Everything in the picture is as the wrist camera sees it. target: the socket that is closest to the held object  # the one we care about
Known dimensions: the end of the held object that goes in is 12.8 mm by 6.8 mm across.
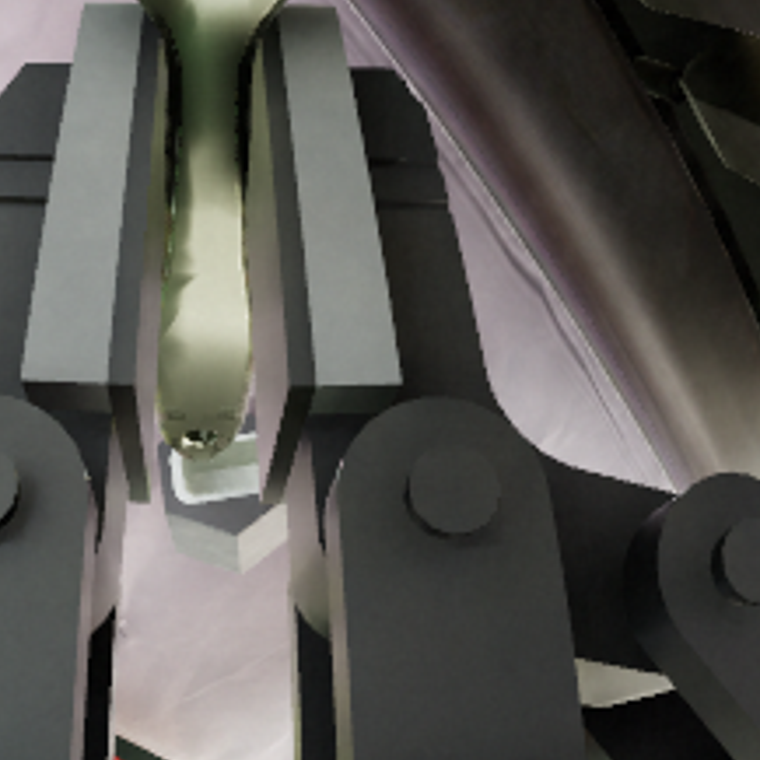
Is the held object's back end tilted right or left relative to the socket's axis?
Right
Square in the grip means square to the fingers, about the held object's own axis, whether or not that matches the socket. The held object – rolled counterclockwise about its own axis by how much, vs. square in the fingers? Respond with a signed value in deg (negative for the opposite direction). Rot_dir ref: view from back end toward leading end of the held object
1
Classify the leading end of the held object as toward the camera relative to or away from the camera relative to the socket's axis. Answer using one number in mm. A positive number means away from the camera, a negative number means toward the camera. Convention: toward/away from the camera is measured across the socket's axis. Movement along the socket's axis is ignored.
-2.8
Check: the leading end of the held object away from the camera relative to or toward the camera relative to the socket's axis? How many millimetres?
Toward, 2.8 mm
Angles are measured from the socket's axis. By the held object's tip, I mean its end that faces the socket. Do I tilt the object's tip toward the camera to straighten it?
Yes.
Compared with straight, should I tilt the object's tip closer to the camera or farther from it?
Closer to the camera.
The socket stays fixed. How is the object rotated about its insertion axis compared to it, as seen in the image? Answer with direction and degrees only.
clockwise 7 degrees
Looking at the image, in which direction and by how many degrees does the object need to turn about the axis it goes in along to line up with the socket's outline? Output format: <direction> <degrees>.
counterclockwise 7
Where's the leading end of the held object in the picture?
(199,445)
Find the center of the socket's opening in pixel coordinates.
(225,467)
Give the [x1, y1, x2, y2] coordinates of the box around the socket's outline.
[178, 436, 273, 498]
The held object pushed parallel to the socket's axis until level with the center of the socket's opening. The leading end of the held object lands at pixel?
(205,483)
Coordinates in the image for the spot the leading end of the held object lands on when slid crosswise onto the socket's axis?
(221,427)
